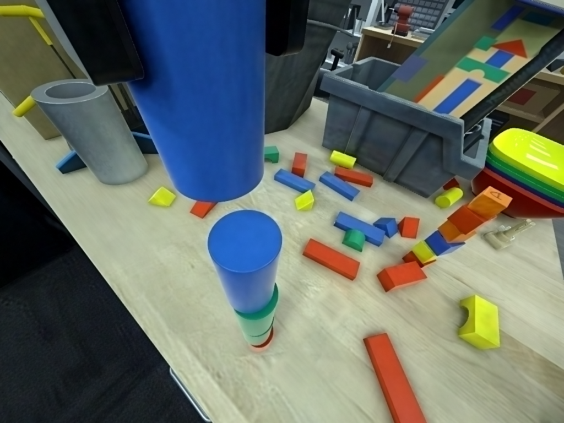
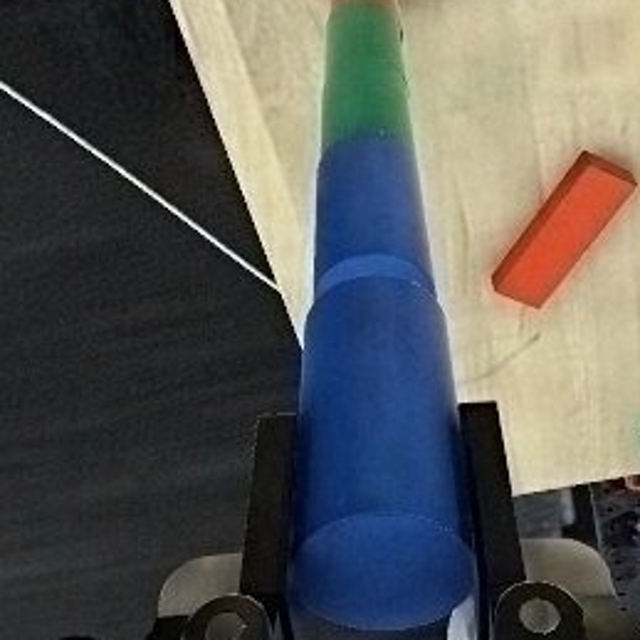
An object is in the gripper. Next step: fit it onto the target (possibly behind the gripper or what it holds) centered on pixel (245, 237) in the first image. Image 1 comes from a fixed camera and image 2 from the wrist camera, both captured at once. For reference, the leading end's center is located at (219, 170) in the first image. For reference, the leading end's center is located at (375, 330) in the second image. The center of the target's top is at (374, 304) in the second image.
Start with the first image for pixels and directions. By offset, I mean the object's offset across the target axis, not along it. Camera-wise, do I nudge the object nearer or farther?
nearer

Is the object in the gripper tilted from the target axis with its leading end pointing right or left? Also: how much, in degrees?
1° right
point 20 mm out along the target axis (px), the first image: (243, 203)
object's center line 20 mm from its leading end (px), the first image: (206, 108)
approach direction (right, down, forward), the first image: [-0.10, 0.63, 0.77]
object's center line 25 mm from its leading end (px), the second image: (378, 417)
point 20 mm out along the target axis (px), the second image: (378, 362)
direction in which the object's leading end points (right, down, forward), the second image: [-0.01, -0.59, 0.80]
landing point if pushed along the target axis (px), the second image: (371, 259)
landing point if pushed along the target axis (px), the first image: (227, 216)

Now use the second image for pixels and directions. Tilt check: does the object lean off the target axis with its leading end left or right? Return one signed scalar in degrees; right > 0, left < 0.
1
